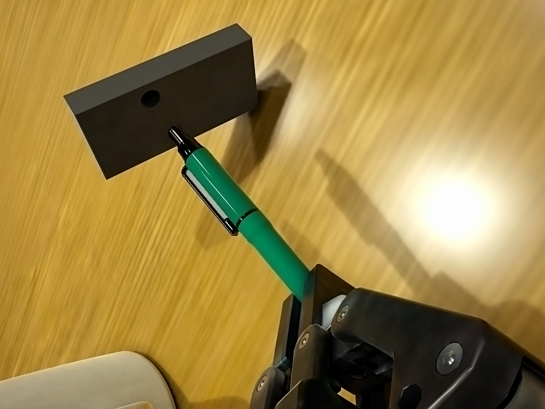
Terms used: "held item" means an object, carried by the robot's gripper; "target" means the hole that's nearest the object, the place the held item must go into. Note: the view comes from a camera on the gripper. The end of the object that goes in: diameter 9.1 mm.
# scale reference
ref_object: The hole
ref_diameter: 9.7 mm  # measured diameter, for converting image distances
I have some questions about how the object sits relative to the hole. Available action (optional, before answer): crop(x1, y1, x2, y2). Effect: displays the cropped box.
crop(120, 60, 250, 190)
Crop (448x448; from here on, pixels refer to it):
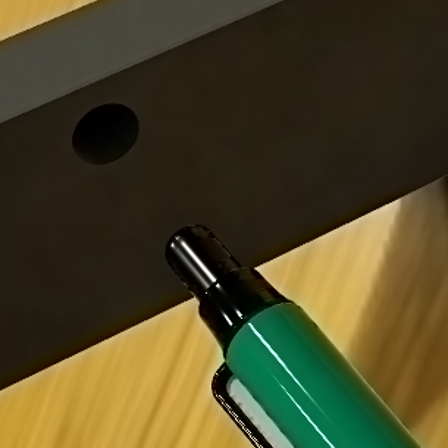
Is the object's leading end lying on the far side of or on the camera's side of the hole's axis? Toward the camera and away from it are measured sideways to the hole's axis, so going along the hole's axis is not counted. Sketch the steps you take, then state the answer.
Leading end at x=182, y=238, hole at x=106, y=134
Gap along the axis ≈ 29.8 mm
Pushed straight in, it lands at x=82, y=107
Its miss has a component of 35.8 px towards the camera
Scale that way ≈ 5.91 px/mm
Offset = 35.8 / 5.91 = 6.1 mm
Final answer: camera's side
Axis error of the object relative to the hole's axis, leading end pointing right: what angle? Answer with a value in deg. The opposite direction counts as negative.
-3
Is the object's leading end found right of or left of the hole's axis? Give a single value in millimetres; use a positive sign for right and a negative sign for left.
-0.3
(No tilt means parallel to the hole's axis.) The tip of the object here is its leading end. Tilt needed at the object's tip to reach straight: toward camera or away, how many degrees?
Away, 10°
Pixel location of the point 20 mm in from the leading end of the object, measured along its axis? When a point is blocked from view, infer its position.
x=273, y=347
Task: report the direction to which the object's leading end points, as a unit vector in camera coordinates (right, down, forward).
[-0.62, -0.70, 0.36]
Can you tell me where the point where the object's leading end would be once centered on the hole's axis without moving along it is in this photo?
x=204, y=265
